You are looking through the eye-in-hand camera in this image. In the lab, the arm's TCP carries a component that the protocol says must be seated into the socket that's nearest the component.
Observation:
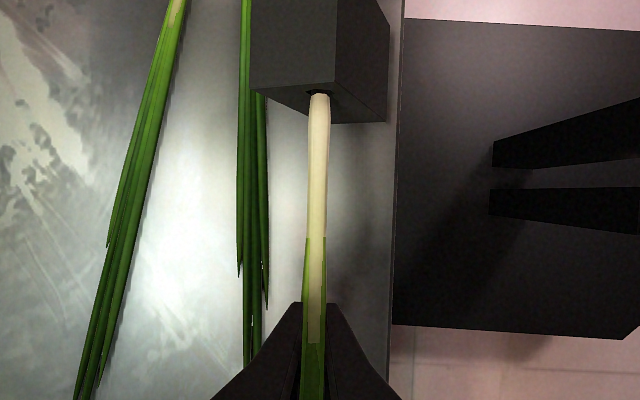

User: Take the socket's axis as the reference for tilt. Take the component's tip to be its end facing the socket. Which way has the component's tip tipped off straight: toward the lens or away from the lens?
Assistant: Away from the lens, by 11°.
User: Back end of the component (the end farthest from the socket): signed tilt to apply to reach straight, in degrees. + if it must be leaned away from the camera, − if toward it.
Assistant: 11°
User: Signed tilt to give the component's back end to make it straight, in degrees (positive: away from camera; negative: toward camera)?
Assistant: +11°
